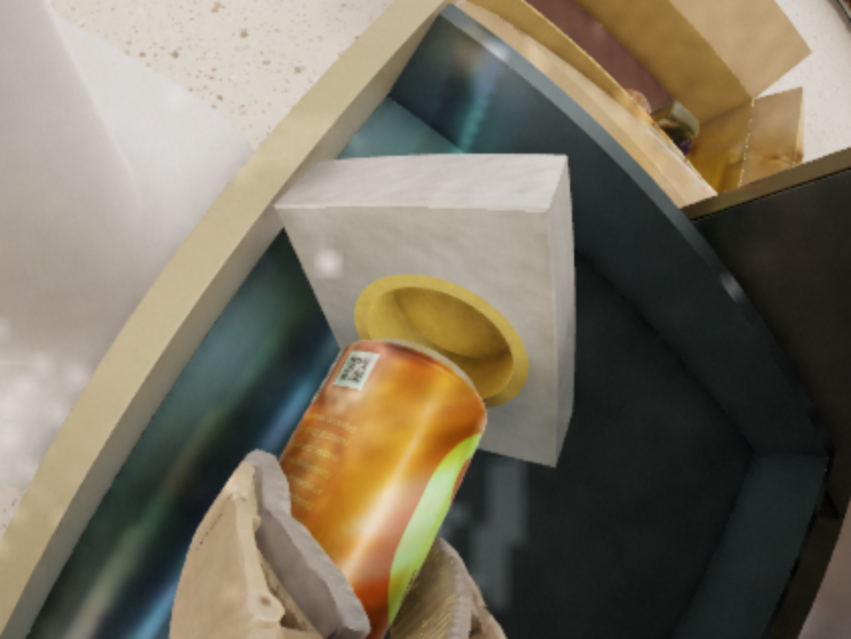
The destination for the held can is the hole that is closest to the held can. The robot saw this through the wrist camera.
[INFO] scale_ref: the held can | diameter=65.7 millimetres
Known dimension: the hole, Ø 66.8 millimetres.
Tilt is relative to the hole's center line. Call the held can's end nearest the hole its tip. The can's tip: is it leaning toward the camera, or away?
toward
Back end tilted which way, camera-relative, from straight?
Away from the camera.
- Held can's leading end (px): (420, 372)
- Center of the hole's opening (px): (437, 348)
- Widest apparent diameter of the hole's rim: 157 px
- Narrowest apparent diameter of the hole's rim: 96 px
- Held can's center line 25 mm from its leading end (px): (394, 425)
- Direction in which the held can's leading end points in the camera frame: [0.47, -0.82, 0.32]
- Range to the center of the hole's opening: 21.5 cm
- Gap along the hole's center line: 14.5 mm
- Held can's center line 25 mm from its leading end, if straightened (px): (395, 420)
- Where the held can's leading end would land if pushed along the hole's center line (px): (434, 347)
